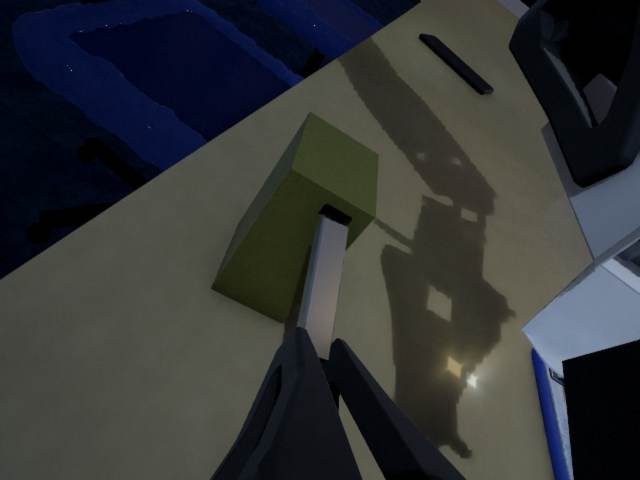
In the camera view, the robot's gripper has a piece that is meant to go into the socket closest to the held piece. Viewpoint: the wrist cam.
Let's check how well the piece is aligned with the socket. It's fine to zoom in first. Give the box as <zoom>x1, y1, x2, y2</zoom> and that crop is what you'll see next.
<zoom>250, 180, 430, 360</zoom>
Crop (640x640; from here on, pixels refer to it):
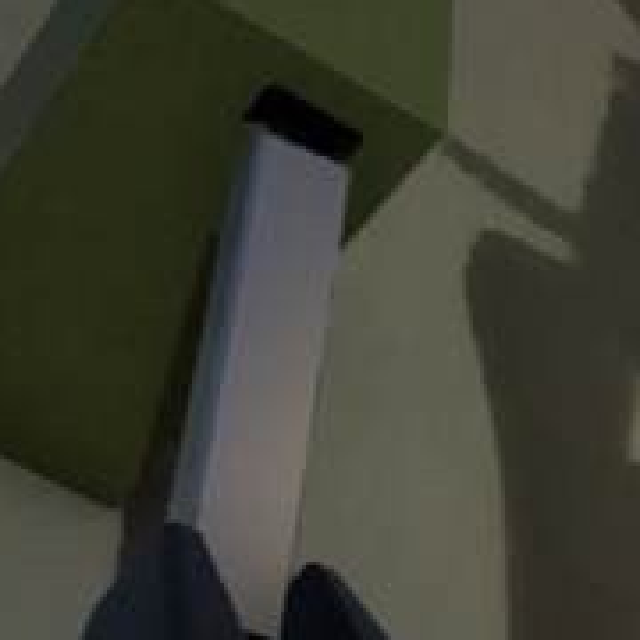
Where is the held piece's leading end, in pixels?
(295, 162)
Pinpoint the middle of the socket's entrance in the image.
(301, 130)
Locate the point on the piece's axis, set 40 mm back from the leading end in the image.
(237, 502)
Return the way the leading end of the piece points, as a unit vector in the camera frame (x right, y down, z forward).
[0.15, -0.84, 0.52]
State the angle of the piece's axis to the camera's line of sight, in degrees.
57°
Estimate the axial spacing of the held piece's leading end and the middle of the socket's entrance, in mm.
6 mm
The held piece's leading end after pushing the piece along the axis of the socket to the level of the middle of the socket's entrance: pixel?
(300, 128)
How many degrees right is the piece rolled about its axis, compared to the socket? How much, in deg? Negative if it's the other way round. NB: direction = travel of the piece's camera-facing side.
-1
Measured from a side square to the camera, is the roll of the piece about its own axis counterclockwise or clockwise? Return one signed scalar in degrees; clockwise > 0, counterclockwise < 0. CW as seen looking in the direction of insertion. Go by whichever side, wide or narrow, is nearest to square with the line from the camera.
23
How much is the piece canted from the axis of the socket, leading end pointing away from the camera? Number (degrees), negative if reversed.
-20
